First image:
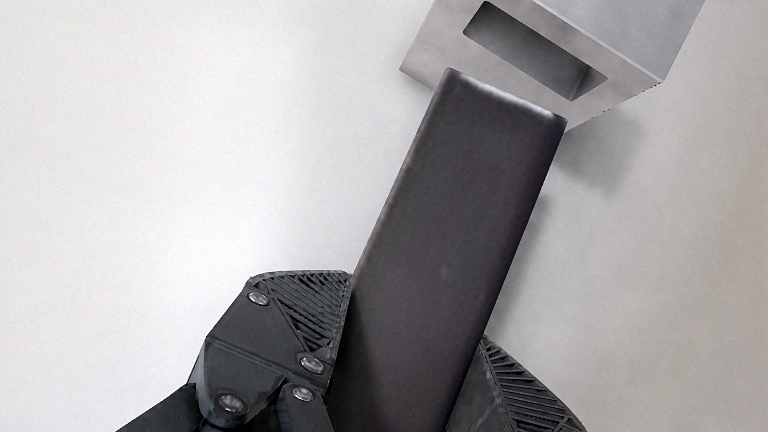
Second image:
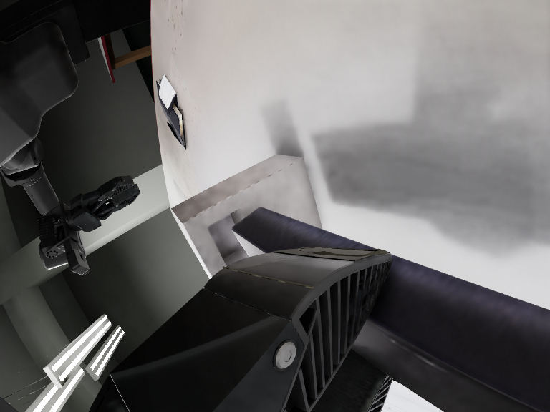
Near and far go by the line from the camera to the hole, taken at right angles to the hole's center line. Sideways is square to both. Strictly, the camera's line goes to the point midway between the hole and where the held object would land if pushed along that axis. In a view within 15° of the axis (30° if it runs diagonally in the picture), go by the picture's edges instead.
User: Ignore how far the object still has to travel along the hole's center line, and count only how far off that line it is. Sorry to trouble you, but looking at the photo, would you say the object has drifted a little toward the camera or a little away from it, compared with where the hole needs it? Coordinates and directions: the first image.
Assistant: away

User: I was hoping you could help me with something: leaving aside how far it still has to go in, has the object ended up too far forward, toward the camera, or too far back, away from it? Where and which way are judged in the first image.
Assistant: back

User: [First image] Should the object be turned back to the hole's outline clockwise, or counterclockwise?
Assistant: clockwise

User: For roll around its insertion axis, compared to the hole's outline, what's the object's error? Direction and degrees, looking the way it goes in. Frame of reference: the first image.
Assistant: Counterclockwise 7°

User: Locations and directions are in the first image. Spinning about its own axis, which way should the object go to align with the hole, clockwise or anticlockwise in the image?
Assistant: It should go clockwise.

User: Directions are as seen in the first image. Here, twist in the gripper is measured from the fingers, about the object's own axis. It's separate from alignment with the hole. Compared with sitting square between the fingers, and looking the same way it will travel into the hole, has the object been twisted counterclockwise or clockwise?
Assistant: counterclockwise

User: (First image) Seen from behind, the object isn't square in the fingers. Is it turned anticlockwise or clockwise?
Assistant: anticlockwise

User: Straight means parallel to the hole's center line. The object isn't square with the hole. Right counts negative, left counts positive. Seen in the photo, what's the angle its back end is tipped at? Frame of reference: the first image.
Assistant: -6°

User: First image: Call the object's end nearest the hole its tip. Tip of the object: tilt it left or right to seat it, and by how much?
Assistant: Right by 6°

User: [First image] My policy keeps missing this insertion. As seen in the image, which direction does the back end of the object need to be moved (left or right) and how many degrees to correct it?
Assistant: Left, 6 degrees

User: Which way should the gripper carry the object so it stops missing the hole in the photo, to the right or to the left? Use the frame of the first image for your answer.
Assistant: It should carry it to the right.

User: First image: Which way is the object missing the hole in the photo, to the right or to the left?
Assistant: It's missing it to the left.

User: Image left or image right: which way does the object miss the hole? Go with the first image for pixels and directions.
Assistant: Image left
